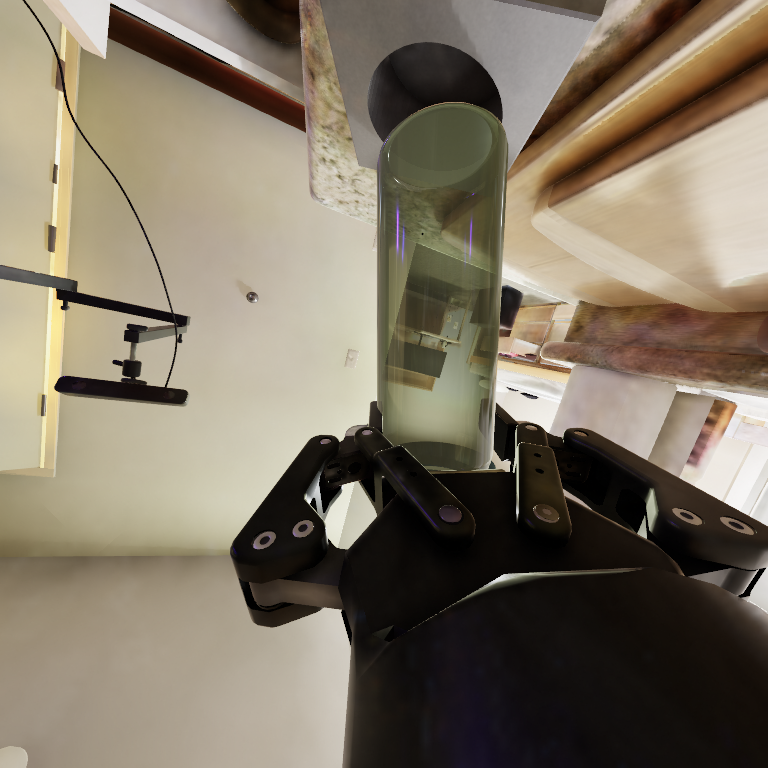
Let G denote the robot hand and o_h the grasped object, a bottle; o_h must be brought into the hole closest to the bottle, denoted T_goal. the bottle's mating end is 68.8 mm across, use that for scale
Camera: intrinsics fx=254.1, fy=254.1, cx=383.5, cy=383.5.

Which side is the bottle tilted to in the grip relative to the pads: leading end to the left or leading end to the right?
right
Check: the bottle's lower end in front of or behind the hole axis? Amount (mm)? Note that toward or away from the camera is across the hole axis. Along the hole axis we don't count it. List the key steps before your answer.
Leading end at [439, 154], hole at [432, 122]
Gap along the axis ≈ 10.7 mm
Pushed straight in, it lands at [445, 133]
Its miss has a component of 6.3 px away from the viewer
Scale that way ≈ 1.62 px/mm
Offset = 6.3 / 1.62 = 3.9 mm
So: behind, 3.9 mm
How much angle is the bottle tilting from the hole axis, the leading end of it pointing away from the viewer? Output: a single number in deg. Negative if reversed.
3
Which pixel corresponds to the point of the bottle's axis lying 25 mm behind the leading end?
[438, 203]
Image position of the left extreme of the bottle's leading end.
[383, 154]
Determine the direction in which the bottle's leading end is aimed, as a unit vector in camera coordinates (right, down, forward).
[0.00, -0.99, -0.11]
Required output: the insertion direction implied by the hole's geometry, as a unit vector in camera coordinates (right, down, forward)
[0.25, -0.96, -0.15]
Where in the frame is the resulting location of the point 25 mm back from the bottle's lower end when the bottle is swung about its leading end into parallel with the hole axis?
[427, 203]
